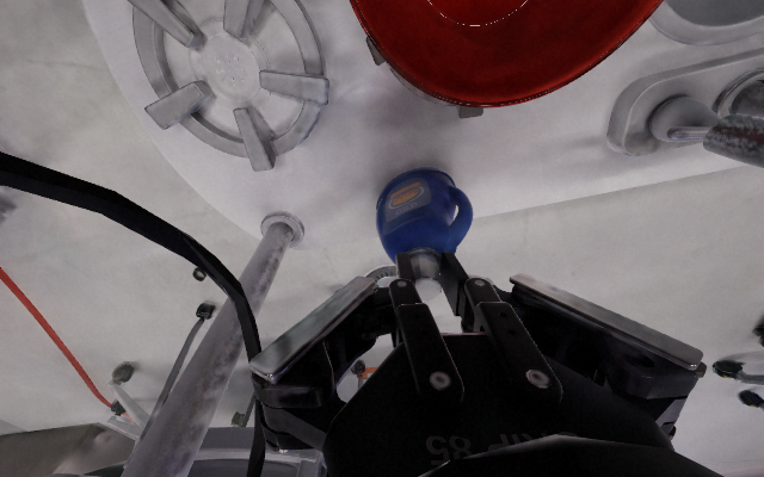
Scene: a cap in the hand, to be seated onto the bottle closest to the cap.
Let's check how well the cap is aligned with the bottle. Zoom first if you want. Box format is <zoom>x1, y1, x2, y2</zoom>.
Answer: <zoom>350, 210, 470, 330</zoom>
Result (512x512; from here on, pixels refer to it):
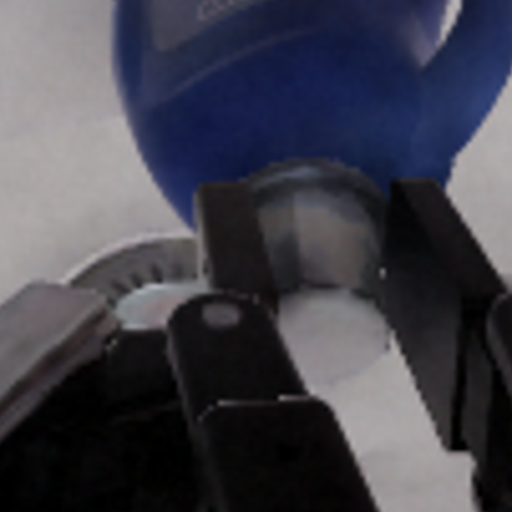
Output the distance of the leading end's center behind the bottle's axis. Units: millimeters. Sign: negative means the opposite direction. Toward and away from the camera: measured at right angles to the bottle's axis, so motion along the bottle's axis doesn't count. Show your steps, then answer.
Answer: Leading end at (304,224), bottle at (313,213)
Gap along the axis ≈ 4.4 mm
Pushed straight on, it lands at (301,206)
Its miss has a component of 9.6 px toward the viewer
Scale that way ≈ 4.95 px/mm
Offset = 9.6 / 4.95 = 1.9 mm
Final answer: -1.9
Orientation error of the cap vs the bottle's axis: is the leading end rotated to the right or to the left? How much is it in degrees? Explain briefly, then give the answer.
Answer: Leading end at (304,224)
20 mm back along its center line: (315,318)
If it were straight, that would be at (319,318)
The difference has a component of 3.7 px to the left
At about 7.3 px/mm, that's 3.7 / 7.3 = 0.5 mm
Its tail end leans asin(0.5 / 20) = 1° that way, so its leading end points to the right
Final answer: right, 1°
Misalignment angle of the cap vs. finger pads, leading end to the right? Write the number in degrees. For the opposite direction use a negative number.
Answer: +4
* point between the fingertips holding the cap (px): (313,240)
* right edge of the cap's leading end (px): (391,212)
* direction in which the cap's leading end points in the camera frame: [0.04, -0.58, 0.82]
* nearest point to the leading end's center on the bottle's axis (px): (316,232)
